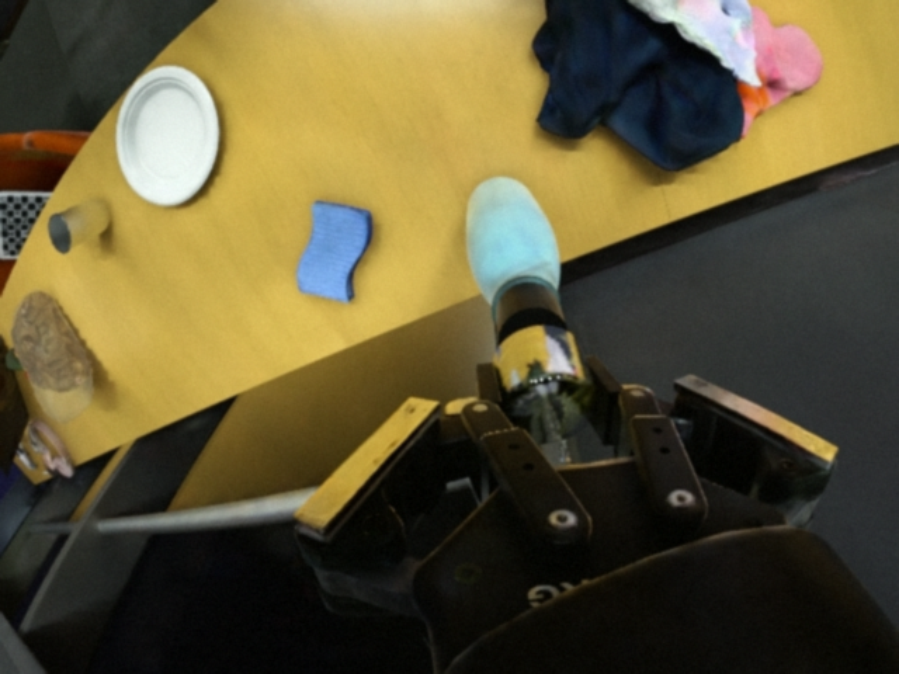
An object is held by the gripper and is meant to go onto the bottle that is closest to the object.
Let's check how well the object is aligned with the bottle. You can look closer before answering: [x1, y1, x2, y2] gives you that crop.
[450, 270, 640, 460]
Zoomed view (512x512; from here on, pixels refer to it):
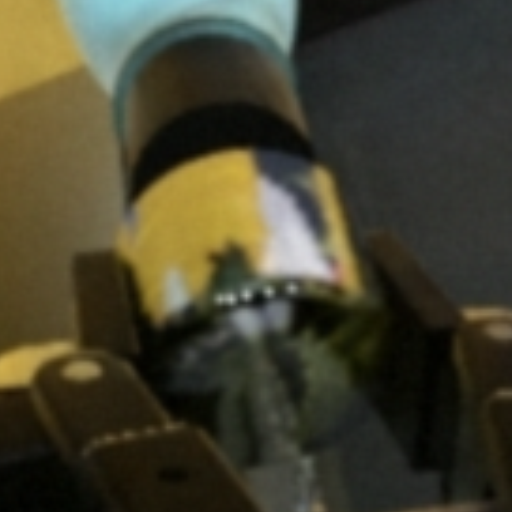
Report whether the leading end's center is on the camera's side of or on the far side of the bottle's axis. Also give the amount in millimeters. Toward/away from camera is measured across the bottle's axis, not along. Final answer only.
Camera's side, 2.0 mm
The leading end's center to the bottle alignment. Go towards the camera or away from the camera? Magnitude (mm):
Away, 2.0 mm
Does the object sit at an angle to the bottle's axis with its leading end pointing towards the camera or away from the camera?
Towards
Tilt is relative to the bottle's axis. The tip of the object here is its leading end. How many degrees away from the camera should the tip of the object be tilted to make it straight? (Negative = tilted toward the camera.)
6.2°
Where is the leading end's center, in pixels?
(237, 248)
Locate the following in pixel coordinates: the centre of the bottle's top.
(225, 186)
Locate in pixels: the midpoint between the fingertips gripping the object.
(235, 295)
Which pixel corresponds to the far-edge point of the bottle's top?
(242, 262)
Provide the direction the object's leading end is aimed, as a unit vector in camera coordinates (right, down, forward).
[0.02, -0.61, 0.79]
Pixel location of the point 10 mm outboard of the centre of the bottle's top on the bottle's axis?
(232, 218)
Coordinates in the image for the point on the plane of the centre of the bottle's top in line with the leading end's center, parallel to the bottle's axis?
(221, 177)
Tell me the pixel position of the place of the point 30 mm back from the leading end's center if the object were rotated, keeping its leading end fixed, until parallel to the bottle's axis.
(264, 374)
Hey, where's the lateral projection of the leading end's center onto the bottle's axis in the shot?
(241, 257)
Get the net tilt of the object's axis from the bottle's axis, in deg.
6.2°
